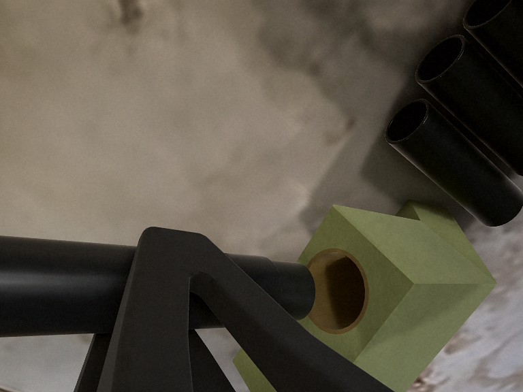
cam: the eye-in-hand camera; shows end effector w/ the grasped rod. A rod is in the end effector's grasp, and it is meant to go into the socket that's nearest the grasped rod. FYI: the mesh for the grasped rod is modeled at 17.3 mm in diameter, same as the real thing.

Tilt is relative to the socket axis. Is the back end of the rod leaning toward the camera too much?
No

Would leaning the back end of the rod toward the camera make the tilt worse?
No

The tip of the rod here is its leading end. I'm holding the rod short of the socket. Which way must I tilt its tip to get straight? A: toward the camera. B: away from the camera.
B

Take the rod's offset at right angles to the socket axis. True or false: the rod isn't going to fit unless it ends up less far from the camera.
True

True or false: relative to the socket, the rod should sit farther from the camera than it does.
False

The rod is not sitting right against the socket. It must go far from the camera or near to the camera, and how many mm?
Near to the camera, by 6.5 mm.
